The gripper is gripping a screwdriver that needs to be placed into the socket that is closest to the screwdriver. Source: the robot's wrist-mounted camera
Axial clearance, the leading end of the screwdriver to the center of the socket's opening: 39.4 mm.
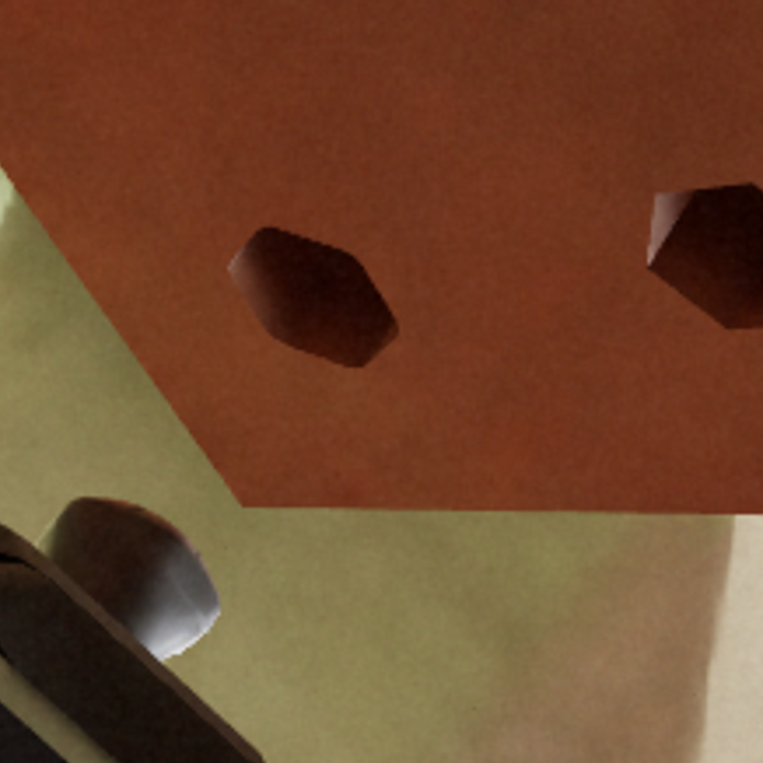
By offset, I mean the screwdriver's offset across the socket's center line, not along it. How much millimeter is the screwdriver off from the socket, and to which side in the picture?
1 mm to the right
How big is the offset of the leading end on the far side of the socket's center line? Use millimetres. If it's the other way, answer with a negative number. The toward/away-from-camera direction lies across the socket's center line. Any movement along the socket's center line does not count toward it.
-12
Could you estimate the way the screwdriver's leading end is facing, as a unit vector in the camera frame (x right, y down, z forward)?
[0.55, -0.72, 0.42]
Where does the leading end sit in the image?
(149, 544)
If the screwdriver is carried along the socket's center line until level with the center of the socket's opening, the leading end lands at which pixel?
(366, 242)
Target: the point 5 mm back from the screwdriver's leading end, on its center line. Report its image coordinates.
(119, 587)
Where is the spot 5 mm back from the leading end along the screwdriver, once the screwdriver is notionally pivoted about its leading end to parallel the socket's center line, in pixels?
(118, 587)
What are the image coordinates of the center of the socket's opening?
(312, 298)
